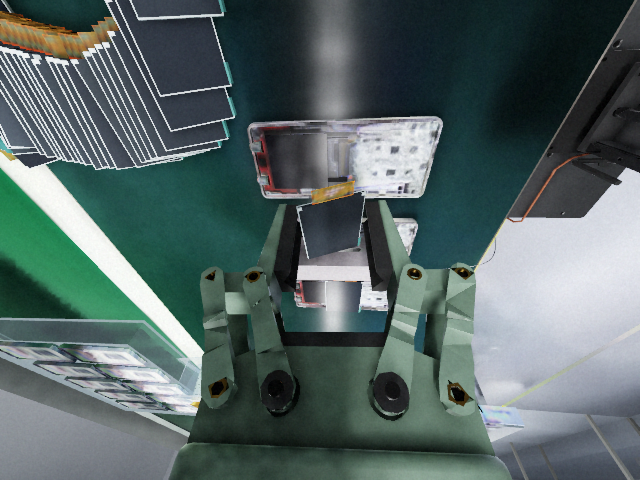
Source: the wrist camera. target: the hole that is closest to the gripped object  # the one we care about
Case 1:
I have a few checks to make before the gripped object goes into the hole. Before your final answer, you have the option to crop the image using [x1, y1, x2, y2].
[260, 140, 380, 260]
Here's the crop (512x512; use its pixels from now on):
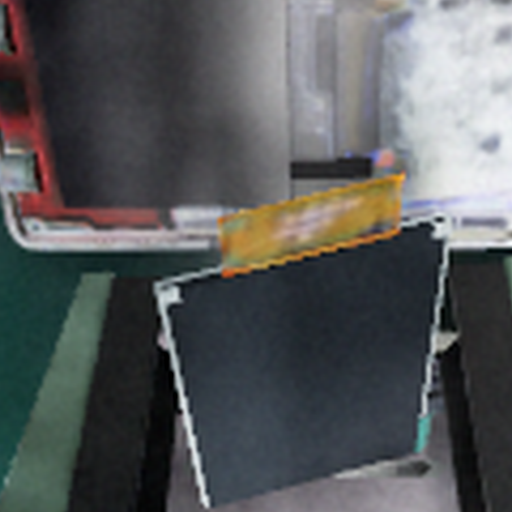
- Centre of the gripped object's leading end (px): [317, 476]
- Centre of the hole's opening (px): [313, 468]
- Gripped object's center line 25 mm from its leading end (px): [314, 401]
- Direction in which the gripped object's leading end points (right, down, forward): [0.08, 0.55, 0.83]
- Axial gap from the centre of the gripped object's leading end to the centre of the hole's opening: 1.8 mm
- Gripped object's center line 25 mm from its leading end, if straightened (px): [314, 421]
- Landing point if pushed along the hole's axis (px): [317, 480]

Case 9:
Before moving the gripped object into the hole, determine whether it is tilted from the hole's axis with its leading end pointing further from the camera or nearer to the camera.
Nearer

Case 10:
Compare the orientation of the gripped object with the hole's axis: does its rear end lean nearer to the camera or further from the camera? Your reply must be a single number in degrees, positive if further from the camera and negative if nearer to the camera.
+9

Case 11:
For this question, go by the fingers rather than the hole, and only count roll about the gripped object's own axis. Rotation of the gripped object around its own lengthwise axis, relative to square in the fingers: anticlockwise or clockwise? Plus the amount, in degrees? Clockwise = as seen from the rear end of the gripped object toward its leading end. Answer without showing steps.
Anticlockwise, 16 deg

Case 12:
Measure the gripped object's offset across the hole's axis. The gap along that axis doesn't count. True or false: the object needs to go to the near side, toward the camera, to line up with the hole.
False

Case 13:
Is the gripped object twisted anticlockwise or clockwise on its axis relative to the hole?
Anticlockwise

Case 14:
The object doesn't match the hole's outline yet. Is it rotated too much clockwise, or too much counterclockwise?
It's rotated too much counterclockwise.
